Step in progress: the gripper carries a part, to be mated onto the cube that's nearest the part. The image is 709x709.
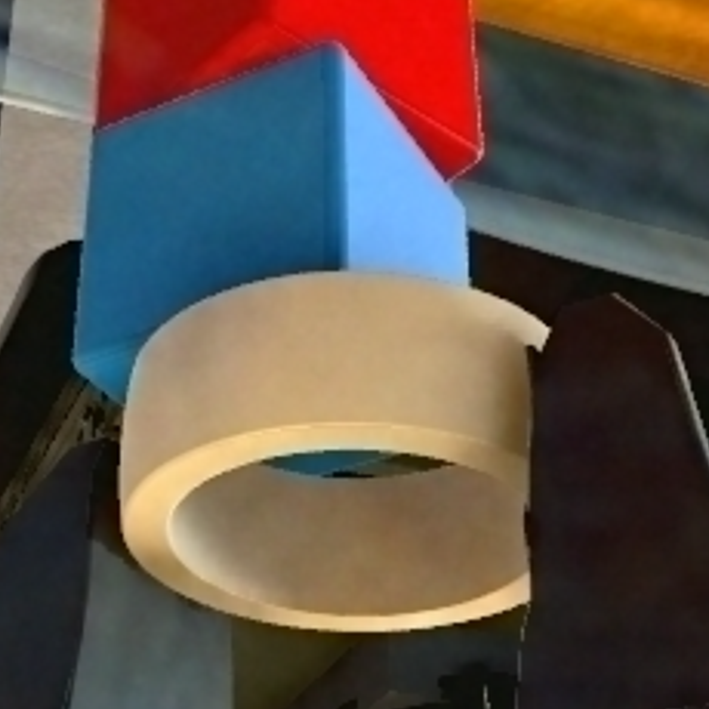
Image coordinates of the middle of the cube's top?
(282, 405)
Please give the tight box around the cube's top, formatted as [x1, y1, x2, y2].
[64, 281, 485, 504]
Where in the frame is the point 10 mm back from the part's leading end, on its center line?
(356, 491)
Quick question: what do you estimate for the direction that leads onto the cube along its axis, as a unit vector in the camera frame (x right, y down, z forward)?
[-0.01, -0.86, 0.51]
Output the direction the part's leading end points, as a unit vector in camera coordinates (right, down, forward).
[0.01, -0.86, 0.51]
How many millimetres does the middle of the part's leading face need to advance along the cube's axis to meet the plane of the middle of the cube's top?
2.7 mm
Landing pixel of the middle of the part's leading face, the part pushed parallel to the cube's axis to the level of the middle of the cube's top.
(354, 370)
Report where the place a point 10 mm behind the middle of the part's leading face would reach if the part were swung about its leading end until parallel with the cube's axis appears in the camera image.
(358, 491)
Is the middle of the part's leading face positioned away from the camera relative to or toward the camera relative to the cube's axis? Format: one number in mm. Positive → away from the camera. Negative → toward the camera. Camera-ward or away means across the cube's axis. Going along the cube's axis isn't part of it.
-6.2
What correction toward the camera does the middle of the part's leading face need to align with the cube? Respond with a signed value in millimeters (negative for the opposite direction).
-6.2
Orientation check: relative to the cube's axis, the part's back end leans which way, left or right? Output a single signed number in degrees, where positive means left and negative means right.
1
